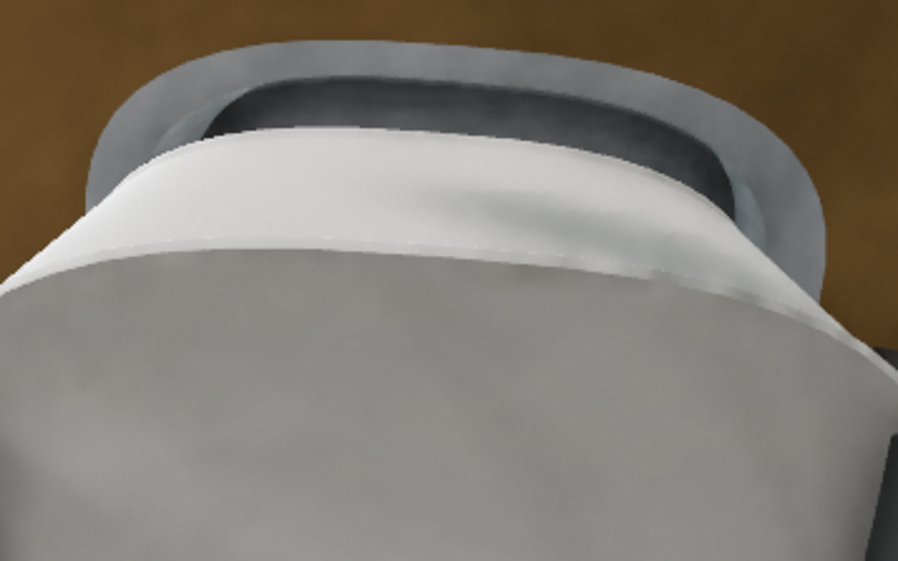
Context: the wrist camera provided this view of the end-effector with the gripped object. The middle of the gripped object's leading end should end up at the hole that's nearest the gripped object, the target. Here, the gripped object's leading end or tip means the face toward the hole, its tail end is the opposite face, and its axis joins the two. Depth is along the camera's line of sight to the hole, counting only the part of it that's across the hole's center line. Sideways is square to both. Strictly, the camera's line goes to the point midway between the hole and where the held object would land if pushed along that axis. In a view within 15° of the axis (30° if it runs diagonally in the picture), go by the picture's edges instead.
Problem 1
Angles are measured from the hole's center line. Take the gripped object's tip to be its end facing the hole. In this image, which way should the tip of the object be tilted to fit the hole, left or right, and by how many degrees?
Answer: Right, 6.9 degrees
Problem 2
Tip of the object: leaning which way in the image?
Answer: Left
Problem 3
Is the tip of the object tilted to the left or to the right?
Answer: The tip is tilted to the left.
